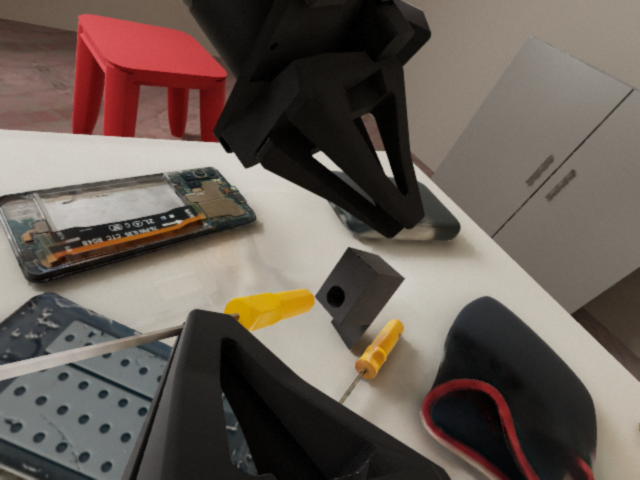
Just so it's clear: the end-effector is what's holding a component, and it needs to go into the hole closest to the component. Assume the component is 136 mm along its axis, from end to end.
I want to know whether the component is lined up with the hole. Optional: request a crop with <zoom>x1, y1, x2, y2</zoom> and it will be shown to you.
<zoom>220, 220, 380, 380</zoom>
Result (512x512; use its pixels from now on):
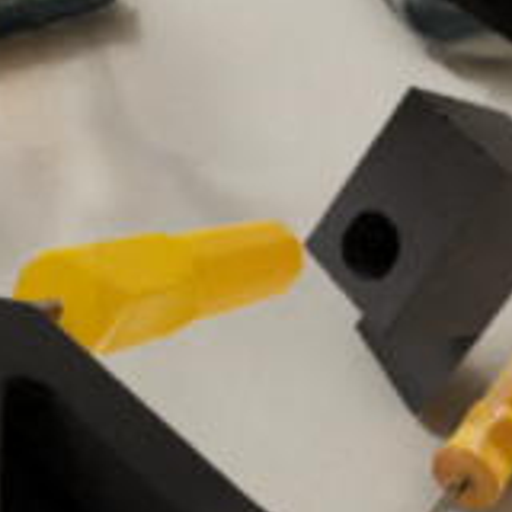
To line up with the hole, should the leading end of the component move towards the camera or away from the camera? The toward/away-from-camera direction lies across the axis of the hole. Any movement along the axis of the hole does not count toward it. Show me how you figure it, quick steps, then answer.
Leading end at (276, 256), hole at (370, 245)
Gap along the axis ≈ 30.7 mm
Pushed straight in, it lands at (392, 263)
Its miss has a component of 23.5 px towards the camera
Scale that way ≈ 4.66 px/mm
Offset = 23.5 / 4.66 = 5.0 mm
Final answer: Away
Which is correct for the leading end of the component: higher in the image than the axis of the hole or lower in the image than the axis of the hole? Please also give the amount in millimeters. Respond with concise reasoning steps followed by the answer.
Leading end at (276, 256), hole at (370, 245)
Gap along the axis ≈ 30.7 mm
Pushed straight in, it lands at (392, 263)
Its miss has a component of 15.5 px down in the image
Scale that way ≈ 5.8 px/mm
Offset = 15.5 / 5.8 = 2.7 mm
Final answer: 2.7 mm lower
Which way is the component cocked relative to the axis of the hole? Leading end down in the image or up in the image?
Up
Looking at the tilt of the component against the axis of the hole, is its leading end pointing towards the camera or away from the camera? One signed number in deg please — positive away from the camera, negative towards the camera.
+13
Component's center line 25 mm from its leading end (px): (185, 278)
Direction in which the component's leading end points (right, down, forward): [0.45, 0.04, 0.89]
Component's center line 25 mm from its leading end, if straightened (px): (154, 248)
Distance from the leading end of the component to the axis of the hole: 5.7 mm
